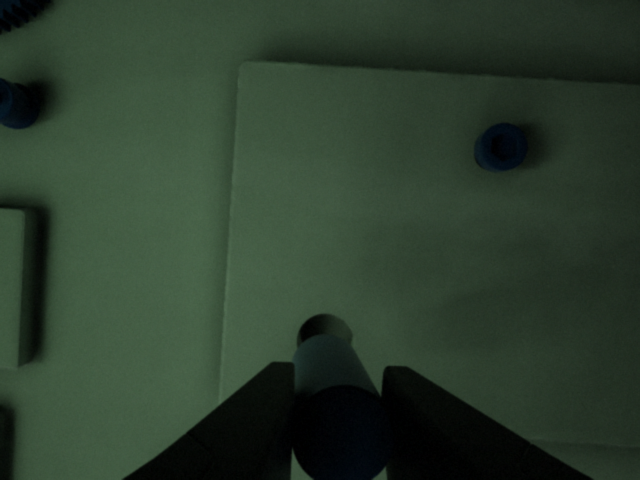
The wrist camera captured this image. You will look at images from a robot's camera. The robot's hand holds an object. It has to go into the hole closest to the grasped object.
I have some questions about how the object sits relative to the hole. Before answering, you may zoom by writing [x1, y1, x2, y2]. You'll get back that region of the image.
[150, 200, 430, 480]
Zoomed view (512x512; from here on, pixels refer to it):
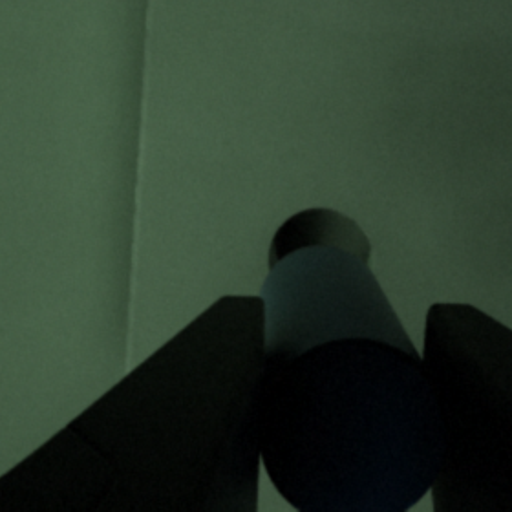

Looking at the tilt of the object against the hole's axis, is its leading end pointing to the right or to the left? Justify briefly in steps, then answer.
Leading end at (320, 306)
30 mm back along its center line: (337, 369)
If it were straight, that would be at (313, 382)
The difference has a component of 24.1 px to the right
At about 9.87 px/mm, that's 24.1 / 9.87 = 2.4 mm
Its back end leans asin(2.4 / 30) = 5° that way, so its leading end points to the left
Final answer: Left

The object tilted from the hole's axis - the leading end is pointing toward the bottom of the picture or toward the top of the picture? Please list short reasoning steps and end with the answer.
Leading end at (320, 306)
30 mm back along its center line: (337, 369)
If it were straight, that would be at (313, 382)
The difference has a component of 13.3 px toward the top of the picture
At about 9.74 px/mm, that's 13.3 / 9.74 = 1.4 mm
Its back end leans asin(1.4 / 30) = 3° that way, so its leading end points toward the bottom of the picture
Final answer: Down

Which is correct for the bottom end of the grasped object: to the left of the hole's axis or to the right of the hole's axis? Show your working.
Leading end at (320, 306), hole at (321, 259)
Gap along the axis ≈ 36.7 mm
Pushed straight in, it lands at (325, 247)
Its miss has a component of 4.9 px to the right
Scale that way ≈ 6.16 px/mm
Offset = 4.9 / 6.16 = 0.8 mm
Final answer: Right

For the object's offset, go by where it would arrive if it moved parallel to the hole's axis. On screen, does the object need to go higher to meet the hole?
No

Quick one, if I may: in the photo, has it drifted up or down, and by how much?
Up, 1.9 mm

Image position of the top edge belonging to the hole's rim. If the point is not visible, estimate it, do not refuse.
(321, 207)

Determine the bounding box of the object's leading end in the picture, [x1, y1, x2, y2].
[258, 244, 382, 368]

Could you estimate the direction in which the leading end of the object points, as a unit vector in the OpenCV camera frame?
[-0.05, 0.00, 1.00]
